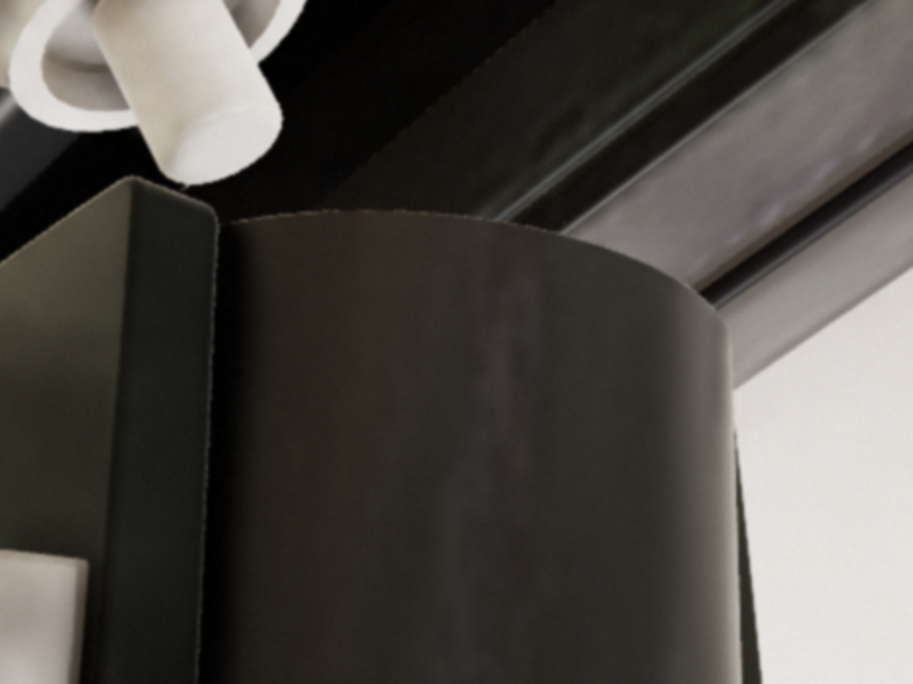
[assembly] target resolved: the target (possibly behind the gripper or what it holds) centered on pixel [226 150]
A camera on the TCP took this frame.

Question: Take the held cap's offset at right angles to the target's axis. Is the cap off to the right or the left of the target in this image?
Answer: The right
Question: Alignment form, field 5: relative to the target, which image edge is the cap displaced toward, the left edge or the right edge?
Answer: Right edge
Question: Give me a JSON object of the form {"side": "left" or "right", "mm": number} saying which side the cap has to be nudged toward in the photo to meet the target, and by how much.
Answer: {"side": "left", "mm": 6.3}
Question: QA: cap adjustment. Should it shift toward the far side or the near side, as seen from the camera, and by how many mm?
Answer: Far side, 0.8 mm
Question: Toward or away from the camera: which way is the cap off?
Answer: Toward the camera
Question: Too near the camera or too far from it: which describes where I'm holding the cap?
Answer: Too near the camera.
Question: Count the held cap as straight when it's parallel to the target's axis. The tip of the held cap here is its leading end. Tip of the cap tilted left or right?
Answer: Right
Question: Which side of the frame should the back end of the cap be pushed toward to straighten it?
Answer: Right
